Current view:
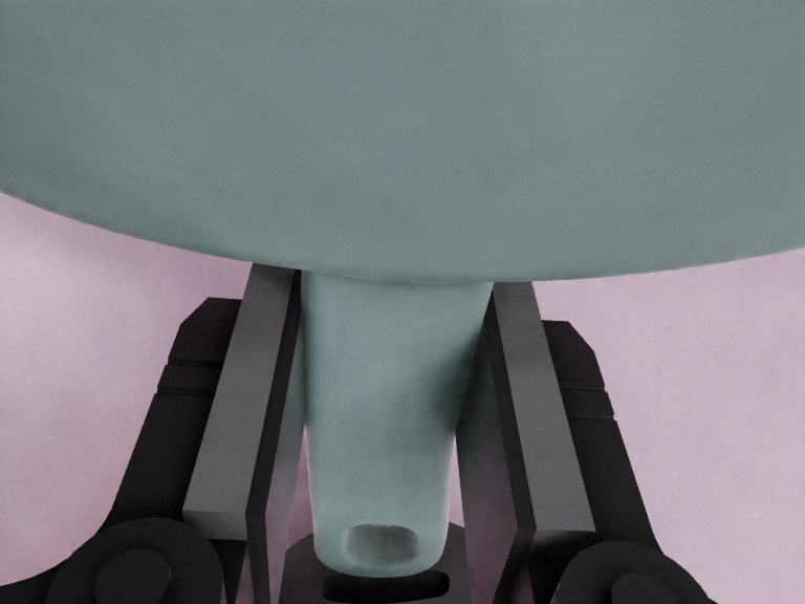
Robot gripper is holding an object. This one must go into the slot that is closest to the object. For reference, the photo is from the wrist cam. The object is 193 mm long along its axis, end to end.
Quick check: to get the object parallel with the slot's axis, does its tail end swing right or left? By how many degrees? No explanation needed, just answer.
left, 1°
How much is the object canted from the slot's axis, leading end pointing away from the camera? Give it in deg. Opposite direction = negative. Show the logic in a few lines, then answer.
If it were straight, the object would be seen about 54° from end-on
It's seen about 22° from end-on
Its tail end leans 54 - 22 = 32° toward the camera, so its leading end points away from the camera
Answer: 32
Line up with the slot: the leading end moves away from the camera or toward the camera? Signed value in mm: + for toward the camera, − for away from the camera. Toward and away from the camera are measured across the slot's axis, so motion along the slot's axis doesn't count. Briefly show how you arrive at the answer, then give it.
Leading end at x=380, y=558, slot at x=385, y=586
Gap along the axis ≈ 6.5 mm
Pushed straight in, it lands at x=382, y=587
Its miss has a component of 1.5 px toward the camera
Scale that way ≈ 3.6 px/mm
Offset = 1.5 / 3.6 = 0.4 mm
Answer: -0.4
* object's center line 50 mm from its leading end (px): x=381, y=405
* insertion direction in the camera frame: [0.04, 0.96, 0.28]
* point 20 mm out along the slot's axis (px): x=380, y=491
